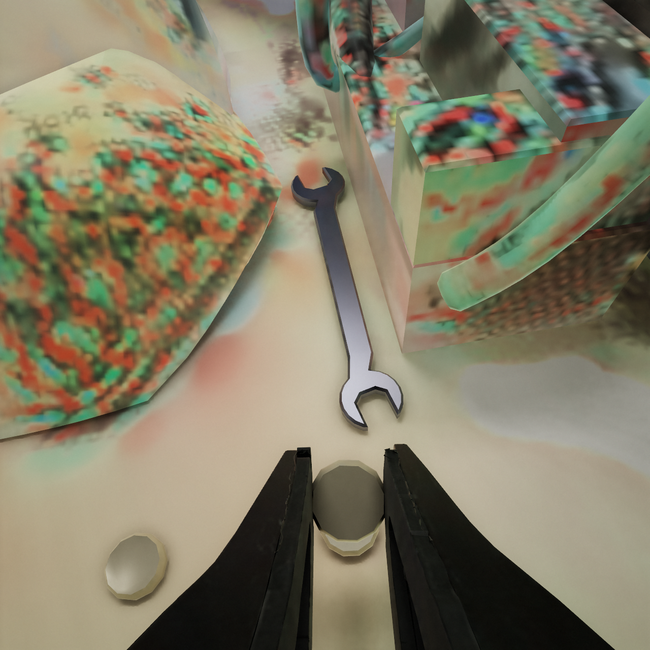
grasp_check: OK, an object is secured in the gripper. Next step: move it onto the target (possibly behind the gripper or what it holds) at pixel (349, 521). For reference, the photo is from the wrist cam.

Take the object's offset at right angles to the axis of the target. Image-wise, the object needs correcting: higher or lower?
Higher
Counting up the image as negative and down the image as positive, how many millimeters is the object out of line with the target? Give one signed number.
+2.0 mm
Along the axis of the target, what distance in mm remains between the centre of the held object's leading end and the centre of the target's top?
Hard to tell when looking along the axis: probably 30 to 44 mm. A side view would help.
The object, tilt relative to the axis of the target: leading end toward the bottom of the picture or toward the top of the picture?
Up
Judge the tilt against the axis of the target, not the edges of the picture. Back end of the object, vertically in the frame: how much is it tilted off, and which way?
27°, down
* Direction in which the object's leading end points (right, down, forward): [0.02, 0.13, 0.99]
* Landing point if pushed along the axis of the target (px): (350, 529)
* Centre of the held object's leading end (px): (347, 497)
